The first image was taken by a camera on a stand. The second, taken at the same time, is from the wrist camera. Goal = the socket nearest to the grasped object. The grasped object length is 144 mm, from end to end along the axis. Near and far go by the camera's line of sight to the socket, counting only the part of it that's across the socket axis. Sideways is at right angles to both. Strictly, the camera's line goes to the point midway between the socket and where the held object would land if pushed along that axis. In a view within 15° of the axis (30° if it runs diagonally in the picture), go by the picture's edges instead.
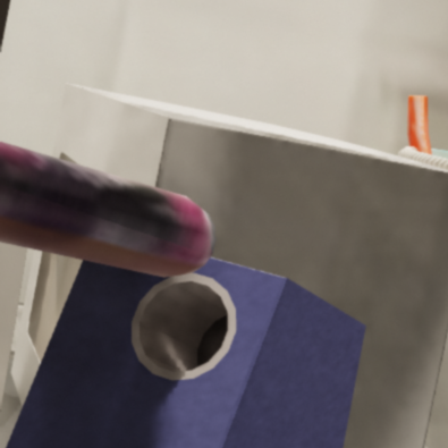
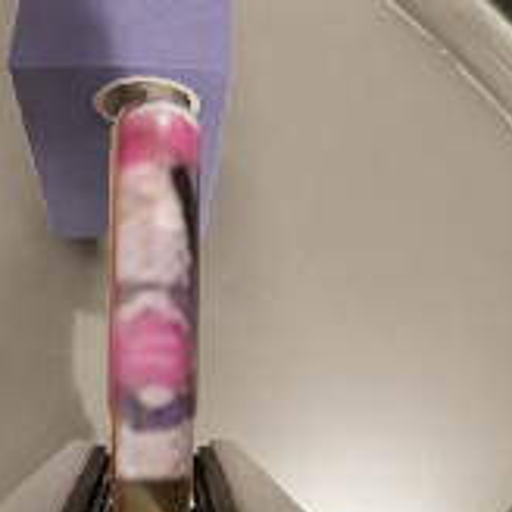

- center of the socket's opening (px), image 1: (182, 326)
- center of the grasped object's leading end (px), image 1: (184, 239)
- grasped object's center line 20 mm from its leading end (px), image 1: (108, 219)
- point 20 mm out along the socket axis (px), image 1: (113, 291)
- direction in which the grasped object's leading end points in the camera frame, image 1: [0.45, 0.16, 0.88]
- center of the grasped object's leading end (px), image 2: (157, 110)
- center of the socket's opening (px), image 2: (146, 103)
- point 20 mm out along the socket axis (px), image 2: (141, 179)
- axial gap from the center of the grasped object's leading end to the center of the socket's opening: 11.4 mm
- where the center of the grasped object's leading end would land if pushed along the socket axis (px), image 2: (160, 67)
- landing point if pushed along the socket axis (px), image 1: (221, 260)

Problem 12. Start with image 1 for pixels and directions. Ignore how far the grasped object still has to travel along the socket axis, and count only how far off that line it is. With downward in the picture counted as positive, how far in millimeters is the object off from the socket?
-13.0 mm

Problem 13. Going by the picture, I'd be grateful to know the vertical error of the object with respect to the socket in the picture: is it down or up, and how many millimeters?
Up, 13.0 mm

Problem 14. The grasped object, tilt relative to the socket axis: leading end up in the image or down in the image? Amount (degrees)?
10° up

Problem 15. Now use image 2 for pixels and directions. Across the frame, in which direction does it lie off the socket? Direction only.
right

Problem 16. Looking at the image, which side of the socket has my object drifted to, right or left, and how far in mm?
Right, 2.2 mm

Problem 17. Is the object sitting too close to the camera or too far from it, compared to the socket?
Too close

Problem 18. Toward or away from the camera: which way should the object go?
Away from the camera
